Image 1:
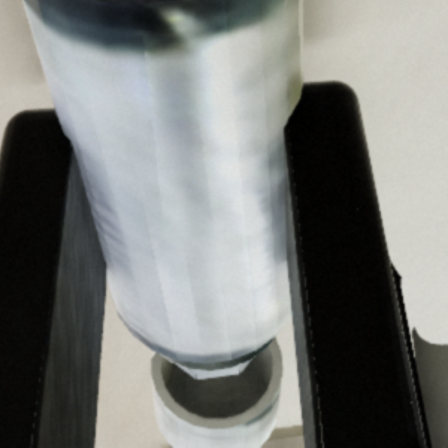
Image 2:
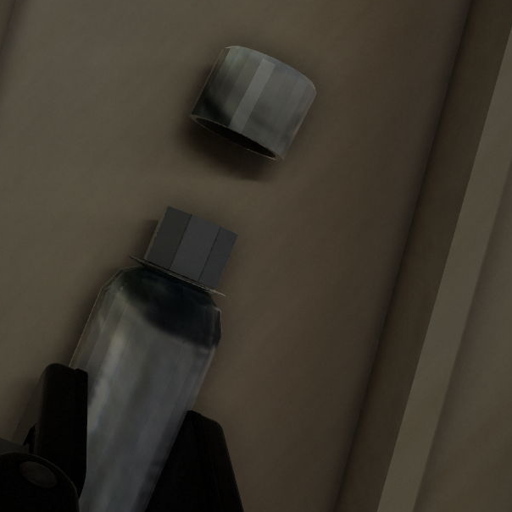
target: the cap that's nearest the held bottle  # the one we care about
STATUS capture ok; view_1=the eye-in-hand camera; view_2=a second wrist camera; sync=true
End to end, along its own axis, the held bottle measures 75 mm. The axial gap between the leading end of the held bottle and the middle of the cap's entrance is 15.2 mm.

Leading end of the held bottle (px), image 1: [212, 327]
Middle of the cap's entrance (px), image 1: [216, 364]
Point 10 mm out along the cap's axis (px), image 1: [217, 329]
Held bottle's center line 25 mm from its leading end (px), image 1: [195, 223]
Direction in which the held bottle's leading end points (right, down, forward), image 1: [0.06, 0.65, 0.76]
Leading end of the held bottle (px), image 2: [201, 220]
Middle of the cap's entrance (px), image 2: [235, 137]
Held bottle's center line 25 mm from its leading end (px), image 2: [144, 357]
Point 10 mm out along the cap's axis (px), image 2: [209, 190]
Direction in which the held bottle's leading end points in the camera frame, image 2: [0.38, -0.92, -0.01]
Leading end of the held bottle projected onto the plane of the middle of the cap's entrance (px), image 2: [242, 139]
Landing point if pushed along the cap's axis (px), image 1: [212, 380]
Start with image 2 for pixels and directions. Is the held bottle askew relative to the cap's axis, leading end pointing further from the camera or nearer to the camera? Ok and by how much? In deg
0°
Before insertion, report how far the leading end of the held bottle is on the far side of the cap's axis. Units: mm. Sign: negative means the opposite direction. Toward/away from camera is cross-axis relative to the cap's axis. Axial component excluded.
-2.1
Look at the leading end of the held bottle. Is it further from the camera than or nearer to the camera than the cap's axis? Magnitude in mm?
2.1 mm nearer
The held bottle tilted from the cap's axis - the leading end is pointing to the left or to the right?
Left
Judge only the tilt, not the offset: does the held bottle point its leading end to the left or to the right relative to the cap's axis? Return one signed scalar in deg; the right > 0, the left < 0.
-4
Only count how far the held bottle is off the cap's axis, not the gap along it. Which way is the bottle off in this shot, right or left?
It's off to the right.
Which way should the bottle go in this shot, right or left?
It should go left.
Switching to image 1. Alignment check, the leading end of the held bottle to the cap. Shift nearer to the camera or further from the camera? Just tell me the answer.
Further
